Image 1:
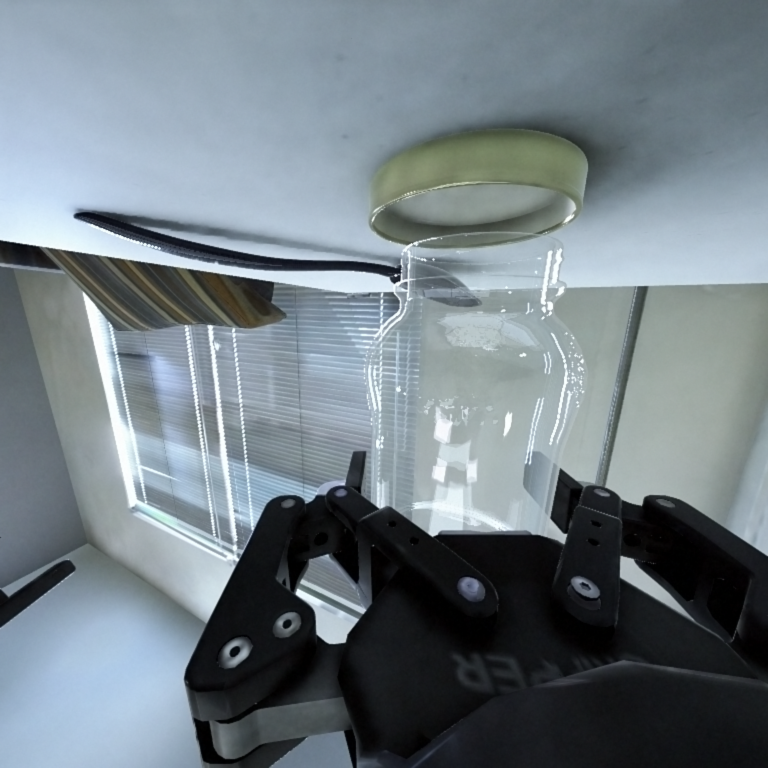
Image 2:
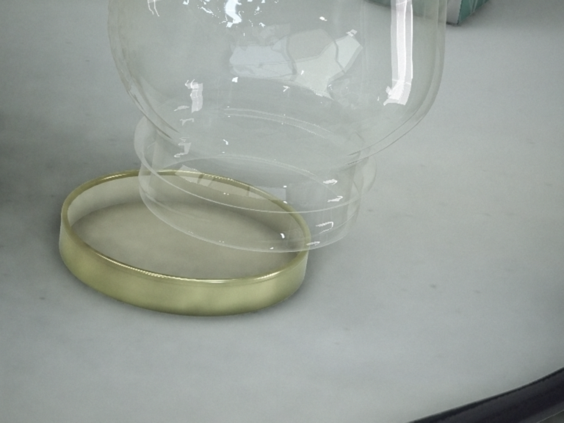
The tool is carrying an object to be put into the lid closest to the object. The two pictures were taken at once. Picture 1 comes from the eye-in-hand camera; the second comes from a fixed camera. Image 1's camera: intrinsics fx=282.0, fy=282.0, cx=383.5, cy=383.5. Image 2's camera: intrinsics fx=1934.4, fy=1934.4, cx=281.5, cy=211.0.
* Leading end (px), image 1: (476, 251)
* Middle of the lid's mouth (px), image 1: (465, 226)
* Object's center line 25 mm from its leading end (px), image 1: (470, 316)
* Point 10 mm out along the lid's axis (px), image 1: (462, 258)
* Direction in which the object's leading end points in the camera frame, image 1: [0.02, -0.97, -0.25]
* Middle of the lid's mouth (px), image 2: (187, 221)
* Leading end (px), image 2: (247, 202)
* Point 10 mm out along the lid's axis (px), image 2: (191, 187)
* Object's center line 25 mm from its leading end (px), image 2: (261, 116)
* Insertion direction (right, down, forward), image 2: [-0.14, 0.90, 0.42]
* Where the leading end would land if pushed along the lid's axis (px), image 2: (245, 217)
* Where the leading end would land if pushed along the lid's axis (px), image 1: (478, 238)

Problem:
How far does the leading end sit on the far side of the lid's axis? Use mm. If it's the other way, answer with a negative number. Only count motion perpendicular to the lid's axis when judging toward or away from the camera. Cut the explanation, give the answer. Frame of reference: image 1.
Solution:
+16

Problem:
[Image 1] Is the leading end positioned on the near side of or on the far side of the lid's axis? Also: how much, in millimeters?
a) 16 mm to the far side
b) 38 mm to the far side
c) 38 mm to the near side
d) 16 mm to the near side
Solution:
a

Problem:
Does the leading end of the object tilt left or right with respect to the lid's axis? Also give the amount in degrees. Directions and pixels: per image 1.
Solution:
0 deg

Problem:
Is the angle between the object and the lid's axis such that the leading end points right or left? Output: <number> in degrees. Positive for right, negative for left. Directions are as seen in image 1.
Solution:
0

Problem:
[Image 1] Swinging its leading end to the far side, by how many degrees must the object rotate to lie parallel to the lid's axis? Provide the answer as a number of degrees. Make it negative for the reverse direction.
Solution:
+1

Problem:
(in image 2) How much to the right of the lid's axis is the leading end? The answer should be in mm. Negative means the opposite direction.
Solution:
+15

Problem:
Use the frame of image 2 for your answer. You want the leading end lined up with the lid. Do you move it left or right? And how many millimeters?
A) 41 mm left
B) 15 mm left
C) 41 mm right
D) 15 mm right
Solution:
B
